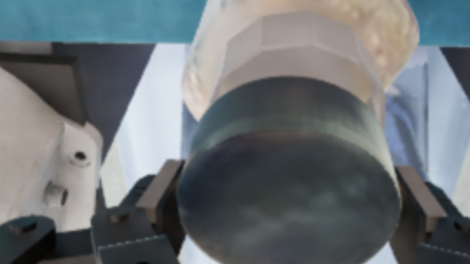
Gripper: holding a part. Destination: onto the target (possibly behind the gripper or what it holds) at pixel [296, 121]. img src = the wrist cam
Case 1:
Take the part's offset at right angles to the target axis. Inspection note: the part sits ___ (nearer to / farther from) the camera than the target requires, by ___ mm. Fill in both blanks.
Farther from, 12 mm
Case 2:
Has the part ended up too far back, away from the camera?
Yes
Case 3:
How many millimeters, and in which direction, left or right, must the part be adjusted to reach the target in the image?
3 mm, right
